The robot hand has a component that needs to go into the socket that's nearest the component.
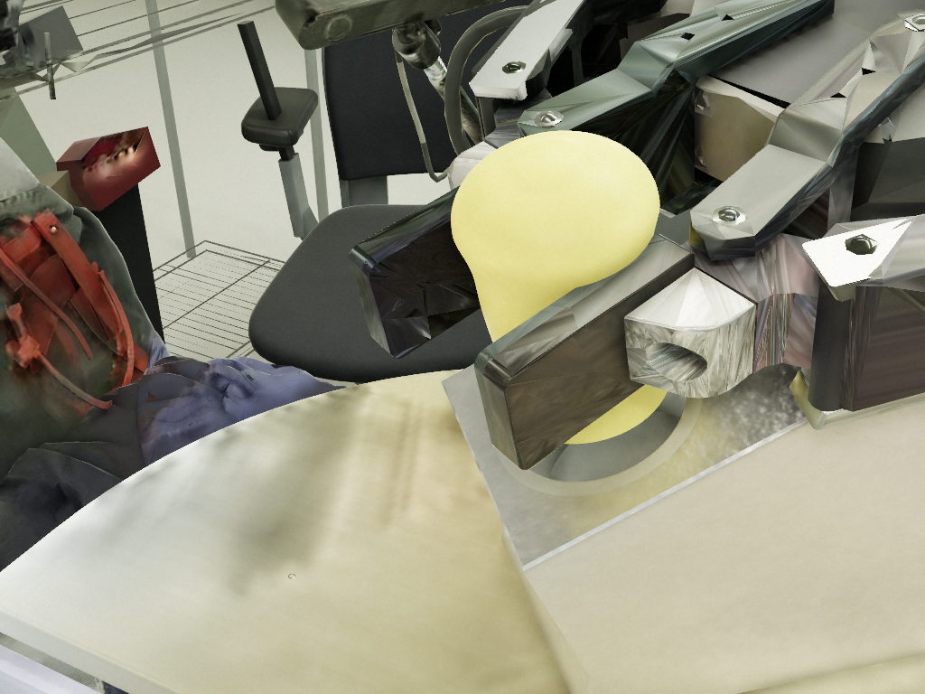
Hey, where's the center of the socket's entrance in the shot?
[595, 407]
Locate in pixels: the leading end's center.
[578, 372]
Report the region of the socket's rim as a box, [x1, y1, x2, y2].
[509, 340, 686, 481]
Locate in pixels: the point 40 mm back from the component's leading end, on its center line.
[552, 204]
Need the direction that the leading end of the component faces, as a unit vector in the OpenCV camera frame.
[0.18, 0.68, 0.71]
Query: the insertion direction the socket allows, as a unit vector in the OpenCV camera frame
[0.39, 0.69, 0.61]
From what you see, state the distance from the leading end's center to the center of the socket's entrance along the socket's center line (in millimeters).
9 mm
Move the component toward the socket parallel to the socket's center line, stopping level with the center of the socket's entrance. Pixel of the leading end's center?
[594, 405]
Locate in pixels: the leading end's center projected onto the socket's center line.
[579, 374]
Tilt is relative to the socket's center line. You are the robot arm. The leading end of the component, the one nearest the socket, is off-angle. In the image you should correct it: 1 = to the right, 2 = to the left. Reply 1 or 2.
1
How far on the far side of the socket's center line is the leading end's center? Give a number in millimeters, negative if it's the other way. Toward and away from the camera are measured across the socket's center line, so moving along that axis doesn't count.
0
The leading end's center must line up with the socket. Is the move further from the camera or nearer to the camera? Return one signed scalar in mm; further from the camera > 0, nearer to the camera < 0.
0
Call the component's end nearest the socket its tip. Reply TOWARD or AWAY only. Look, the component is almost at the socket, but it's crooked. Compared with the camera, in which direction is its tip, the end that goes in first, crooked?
AWAY
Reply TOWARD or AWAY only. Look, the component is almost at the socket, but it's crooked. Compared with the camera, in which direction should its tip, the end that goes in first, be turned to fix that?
TOWARD
